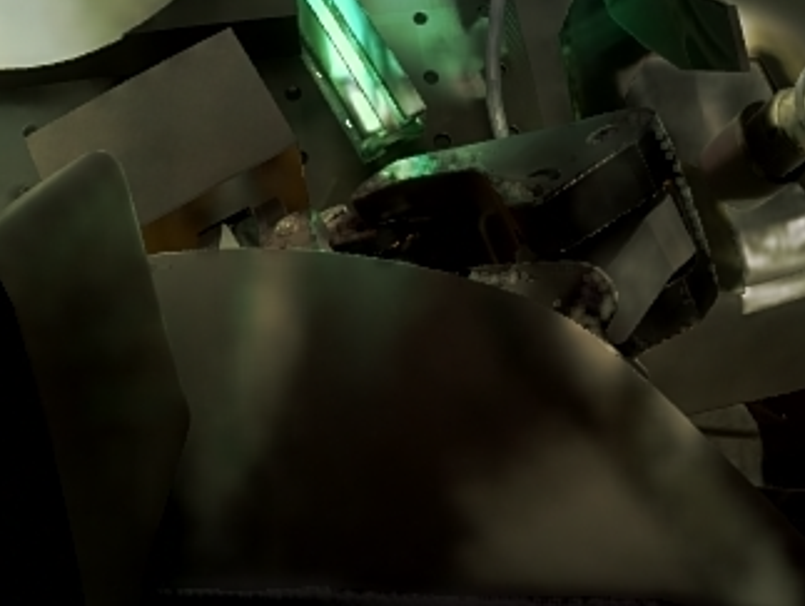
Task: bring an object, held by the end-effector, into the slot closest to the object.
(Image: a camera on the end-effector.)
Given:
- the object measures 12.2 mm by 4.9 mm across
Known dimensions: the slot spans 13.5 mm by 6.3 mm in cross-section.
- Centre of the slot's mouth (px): (224, 224)
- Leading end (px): (245, 219)
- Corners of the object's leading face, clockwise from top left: (225, 227), (263, 206), (265, 211), (227, 231)
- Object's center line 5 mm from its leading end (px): (254, 236)
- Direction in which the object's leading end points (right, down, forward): [-0.46, -0.85, 0.24]
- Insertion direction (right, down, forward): [-0.45, -0.83, 0.32]
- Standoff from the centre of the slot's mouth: 2.5 mm
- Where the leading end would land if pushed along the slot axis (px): (240, 210)

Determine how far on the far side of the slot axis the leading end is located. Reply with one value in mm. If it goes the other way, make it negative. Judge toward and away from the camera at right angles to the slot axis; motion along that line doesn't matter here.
-3.1

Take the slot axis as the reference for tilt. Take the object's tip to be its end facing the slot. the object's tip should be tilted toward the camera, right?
no

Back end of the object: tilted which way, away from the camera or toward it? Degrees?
Away from the camera, 5°
